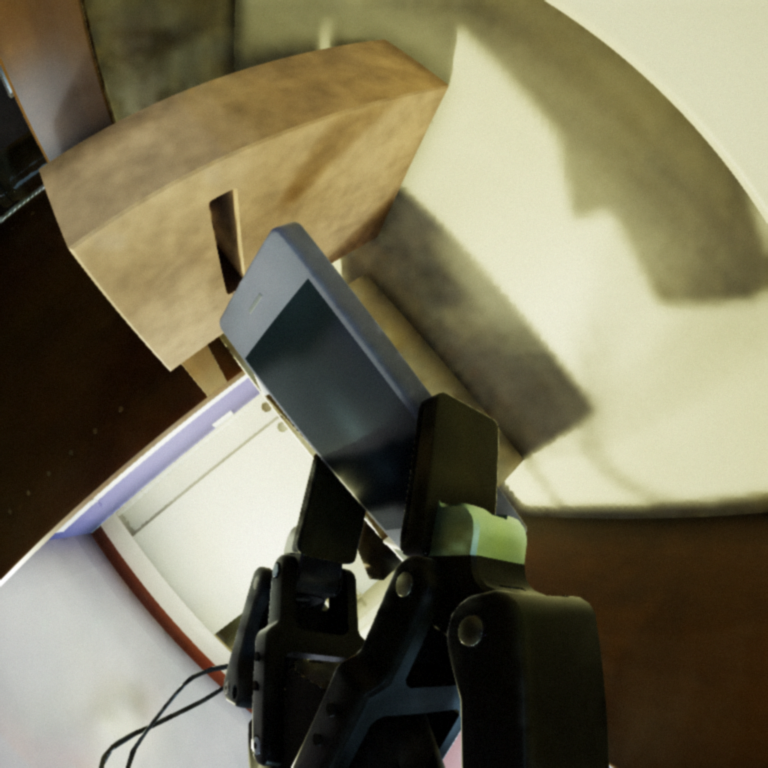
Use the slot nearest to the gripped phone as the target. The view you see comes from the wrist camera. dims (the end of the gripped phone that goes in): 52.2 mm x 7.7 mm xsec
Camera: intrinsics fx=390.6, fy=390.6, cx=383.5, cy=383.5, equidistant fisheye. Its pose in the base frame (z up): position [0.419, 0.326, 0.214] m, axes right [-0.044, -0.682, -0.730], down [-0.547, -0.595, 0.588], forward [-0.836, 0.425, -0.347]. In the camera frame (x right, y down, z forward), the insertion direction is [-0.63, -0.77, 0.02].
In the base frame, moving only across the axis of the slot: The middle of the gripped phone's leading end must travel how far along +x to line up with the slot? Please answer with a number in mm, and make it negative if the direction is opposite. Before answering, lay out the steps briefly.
Move right ≈ 0.4 mm, along [0.23, -0.11, -0.97]
Move farther from the camera ≈ 2.3 mm, along [-0.87, 0.42, -0.25]
x: 0.4 × 0.23 + 2.3 × -0.87 = -1.9 mm
=> -1.9

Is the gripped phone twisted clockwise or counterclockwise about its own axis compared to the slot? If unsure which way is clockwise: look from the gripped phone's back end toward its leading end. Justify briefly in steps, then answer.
Across its leading end, its midline runs from (238, 280) to (257, 271)
Matched to the slot, that would run from (237, 282) to (258, 269)
So it's rolled about 22° clockwise
=> Clockwise

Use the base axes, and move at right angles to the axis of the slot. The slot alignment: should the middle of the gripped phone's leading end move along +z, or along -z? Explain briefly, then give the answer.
Move right ≈ 0.4 mm, along [0.23, -0.11, -0.97]
Move farther from the camera ≈ 2.3 mm, along [-0.87, 0.42, -0.25]
z: 0.4 × -0.97 + 2.3 × -0.25 = -1.0 mm
=> -z

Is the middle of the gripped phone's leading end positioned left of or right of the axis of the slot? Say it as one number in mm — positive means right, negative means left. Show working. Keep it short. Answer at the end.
Leading end at (248, 275), slot at (230, 250)
Gap along the axis ≈ 12.3 mm
Pushed straight in, it lands at (227, 247)
Its miss has a component of 1.2 px left
Scale that way ≈ 3.28 px/mm
Offset = 1.2 / 3.28 = 0.4 mm
=> -0.4

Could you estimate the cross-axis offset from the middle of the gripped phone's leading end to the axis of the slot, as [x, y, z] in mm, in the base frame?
[-2.0, 0.9, -0.9]

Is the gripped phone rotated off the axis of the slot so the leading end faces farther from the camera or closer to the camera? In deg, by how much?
Closer, 9 degrees

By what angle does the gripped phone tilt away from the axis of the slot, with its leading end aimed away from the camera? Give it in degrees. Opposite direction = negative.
-9

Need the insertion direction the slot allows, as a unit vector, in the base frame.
[0.43, 0.90, 0.00]

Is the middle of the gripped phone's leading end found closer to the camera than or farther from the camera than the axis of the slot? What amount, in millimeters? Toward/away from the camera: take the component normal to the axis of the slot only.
Closer, 2.3 mm

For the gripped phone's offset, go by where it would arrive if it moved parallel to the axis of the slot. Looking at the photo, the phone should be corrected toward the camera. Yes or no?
No

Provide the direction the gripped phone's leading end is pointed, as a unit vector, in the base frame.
[0.56, 0.83, 0.02]
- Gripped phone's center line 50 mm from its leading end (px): (352, 411)
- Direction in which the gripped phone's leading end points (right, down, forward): [-0.60, -0.79, -0.13]
